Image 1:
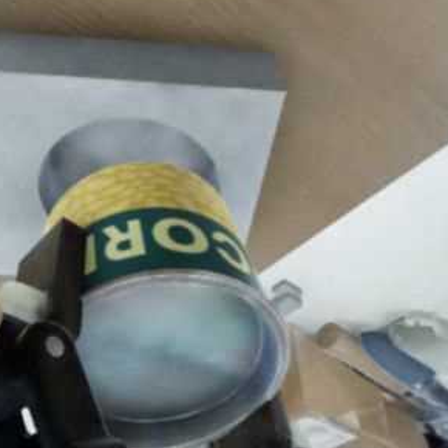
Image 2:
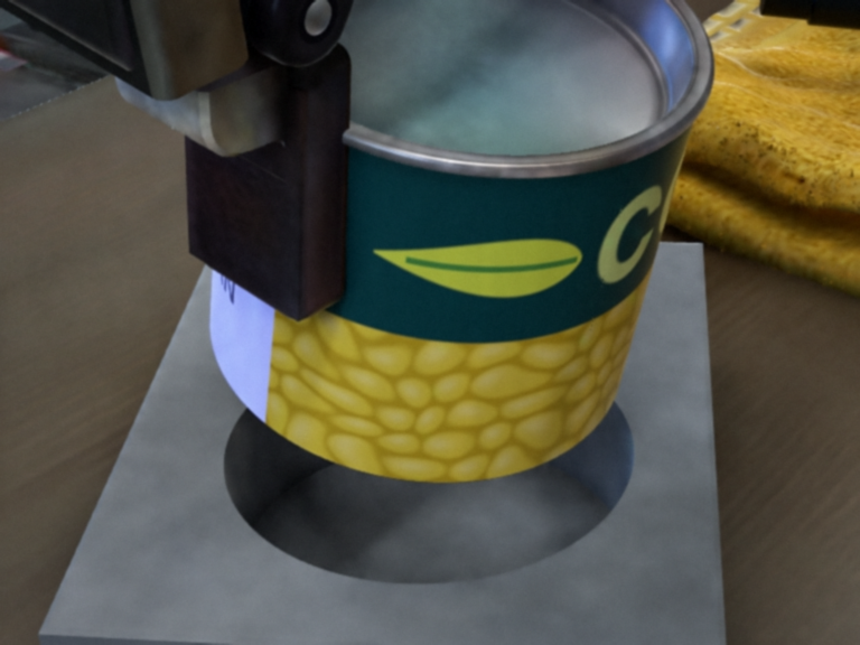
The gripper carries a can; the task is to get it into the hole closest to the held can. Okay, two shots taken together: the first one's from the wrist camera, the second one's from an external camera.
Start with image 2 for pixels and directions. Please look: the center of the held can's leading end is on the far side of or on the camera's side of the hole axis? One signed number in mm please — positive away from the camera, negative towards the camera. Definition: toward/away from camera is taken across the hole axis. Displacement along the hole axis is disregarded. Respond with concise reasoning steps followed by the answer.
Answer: Image 2: leading end at (417, 333), hole at (428, 446)
Image 1: leading end at (138, 244), hole at (129, 194)
Let g be the gap along the axis, d the offset away from image 2's camera, and s the offset to the right in image 2
s ≈ -0.8 mm
In image 2 it looks 17.6 mm out along the axis: 0.8 g + 0.6 d = 17.6
In image 1 it looks 4.6 mm across the axis (right is positive): -0.99 d - 0.16 s = 4.6
Solving: g = 25.4 mm, d = -4.5 mm
=> -4.5
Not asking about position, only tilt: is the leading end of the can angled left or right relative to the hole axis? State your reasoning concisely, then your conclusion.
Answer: Leading end at (417, 333)
50 mm back along its center line: (463, 57)
If it were straight, that would be at (403, 29)
The difference has a component of 58.1 px right
At about 7.33 px/mm, that's 58.1 / 7.33 = 7.9 mm
Its tail end leans asin(7.9 / 50) = 9° that way, so its leading end points left
=> left
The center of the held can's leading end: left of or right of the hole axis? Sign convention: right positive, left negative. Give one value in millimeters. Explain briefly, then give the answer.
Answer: Leading end at (417, 333), hole at (428, 446)
Gap along the axis ≈ 25.3 mm
Pushed straight in, it lands at (424, 463)
Its miss has a component of 4.8 px left
Scale that way ≈ 6.09 px/mm
Offset = 4.8 / 6.09 = 0.8 mm
=> -0.8
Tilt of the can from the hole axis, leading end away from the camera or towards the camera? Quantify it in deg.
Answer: away, 9 degrees
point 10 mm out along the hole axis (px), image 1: (127, 212)
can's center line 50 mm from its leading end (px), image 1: (159, 357)
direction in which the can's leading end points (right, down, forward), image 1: [-0.11, -0.52, 0.85]
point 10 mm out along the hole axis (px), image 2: (426, 397)
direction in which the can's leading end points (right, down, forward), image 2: [-0.13, 0.75, 0.65]
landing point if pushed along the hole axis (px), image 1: (141, 195)
